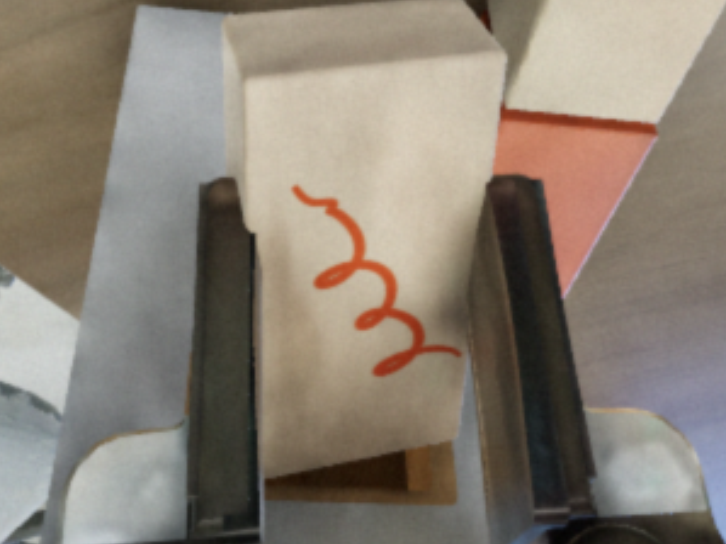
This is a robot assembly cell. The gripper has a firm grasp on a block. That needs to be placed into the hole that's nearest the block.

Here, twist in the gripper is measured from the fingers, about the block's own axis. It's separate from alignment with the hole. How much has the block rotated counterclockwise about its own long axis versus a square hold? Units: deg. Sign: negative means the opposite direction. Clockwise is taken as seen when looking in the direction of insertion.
11
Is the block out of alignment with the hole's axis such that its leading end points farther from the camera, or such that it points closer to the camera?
closer
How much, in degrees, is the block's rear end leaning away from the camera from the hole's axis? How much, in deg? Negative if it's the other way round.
13
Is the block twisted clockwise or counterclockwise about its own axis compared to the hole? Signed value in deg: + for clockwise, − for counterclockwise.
-12
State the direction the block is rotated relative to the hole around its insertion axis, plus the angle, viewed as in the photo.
counterclockwise, 12°
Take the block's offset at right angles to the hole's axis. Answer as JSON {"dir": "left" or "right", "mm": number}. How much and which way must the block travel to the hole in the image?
{"dir": "left", "mm": 3}
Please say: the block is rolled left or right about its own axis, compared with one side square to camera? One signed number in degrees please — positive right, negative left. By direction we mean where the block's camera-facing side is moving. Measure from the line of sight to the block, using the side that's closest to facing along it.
17
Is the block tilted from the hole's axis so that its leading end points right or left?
right
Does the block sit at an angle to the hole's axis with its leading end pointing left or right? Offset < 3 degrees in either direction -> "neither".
right
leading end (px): (344, 417)
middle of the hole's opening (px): (319, 424)
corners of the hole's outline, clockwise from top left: (213, 361), (422, 371), (432, 490), (204, 483)
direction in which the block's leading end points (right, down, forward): [-0.04, 0.87, 0.49]
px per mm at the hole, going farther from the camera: 6.8
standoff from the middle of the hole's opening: 4 mm
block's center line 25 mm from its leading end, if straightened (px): (375, 323)
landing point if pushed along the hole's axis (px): (340, 429)
